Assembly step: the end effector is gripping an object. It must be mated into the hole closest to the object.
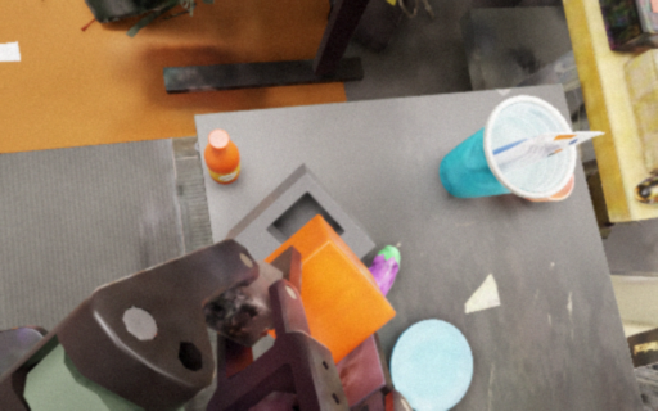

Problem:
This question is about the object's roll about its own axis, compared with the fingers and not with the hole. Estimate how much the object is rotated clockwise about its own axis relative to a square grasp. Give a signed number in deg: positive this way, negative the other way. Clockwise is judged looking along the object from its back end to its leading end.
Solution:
1

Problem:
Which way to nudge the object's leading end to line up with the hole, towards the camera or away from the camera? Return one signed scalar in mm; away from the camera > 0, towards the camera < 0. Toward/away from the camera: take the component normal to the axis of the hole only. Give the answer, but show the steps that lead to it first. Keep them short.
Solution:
Leading end at (314, 272), hole at (306, 230)
Gap along the axis ≈ 112.4 mm
Pushed straight in, it lands at (304, 212)
Its miss has a component of 17.6 px towards the camera
Scale that way ≈ 1.15 px/mm
Offset = 17.6 / 1.15 = 15.3 mm
Answer: 15.3

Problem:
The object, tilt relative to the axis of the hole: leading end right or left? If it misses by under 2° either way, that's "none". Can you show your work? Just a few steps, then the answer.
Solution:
Leading end at (314, 272)
30 mm back along its center line: (319, 297)
If it were straight, that would be at (319, 300)
The difference has a component of 1.3 px right
At about 2.19 px/mm, that's 1.3 / 2.19 = 0.6 mm
Its back end leans asin(0.6 / 30) = 1° that way, so its leading end points left
Answer: none
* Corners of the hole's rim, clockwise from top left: (265, 229), (307, 190), (345, 231), (305, 267)
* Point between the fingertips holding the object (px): (317, 301)
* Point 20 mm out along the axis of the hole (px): (307, 238)
